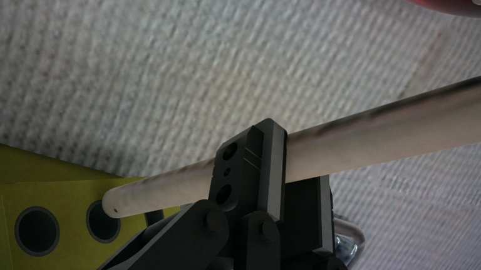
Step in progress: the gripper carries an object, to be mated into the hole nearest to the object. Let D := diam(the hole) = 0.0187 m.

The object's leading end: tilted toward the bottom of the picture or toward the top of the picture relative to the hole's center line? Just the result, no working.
up
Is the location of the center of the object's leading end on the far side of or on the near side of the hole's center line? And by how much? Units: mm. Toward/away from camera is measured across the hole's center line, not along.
6 mm to the far side
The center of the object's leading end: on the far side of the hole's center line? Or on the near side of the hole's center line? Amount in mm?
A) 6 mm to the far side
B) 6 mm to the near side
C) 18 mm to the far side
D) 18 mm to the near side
A
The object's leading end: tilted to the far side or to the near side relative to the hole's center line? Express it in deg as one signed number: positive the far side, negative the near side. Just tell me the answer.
16
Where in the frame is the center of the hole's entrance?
(103, 221)
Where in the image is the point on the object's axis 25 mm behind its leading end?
(138, 197)
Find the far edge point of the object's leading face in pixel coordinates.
(126, 199)
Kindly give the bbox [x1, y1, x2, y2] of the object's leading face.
[100, 189, 127, 218]
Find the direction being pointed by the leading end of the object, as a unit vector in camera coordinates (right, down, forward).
[-0.66, 0.23, 0.72]
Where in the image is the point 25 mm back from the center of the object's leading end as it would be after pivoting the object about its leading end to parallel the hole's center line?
(149, 191)
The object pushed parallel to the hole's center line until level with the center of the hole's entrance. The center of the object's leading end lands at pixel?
(108, 205)
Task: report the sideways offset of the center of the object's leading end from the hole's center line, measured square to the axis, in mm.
9
